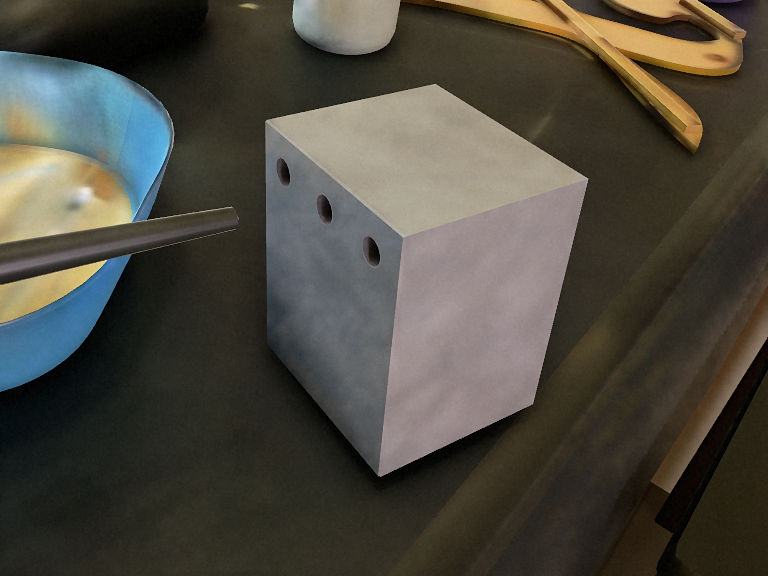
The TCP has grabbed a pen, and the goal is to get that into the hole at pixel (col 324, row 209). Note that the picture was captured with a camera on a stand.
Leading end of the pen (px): x=238, y=217
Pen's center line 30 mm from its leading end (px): x=64, y=251
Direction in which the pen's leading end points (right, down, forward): [0.81, -0.22, 0.55]
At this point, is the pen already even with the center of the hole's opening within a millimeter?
No
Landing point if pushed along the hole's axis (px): x=337, y=190
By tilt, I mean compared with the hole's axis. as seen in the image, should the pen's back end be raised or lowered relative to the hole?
it should be lowered.
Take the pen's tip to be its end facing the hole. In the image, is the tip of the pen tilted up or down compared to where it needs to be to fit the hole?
down
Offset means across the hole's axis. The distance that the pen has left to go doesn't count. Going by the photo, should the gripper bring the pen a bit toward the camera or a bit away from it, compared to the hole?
A bit away from the camera, 7.3 mm.
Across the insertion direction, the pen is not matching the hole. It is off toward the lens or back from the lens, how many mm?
Toward the lens, 7.3 mm.
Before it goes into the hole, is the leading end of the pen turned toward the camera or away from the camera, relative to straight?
away
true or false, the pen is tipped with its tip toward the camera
false
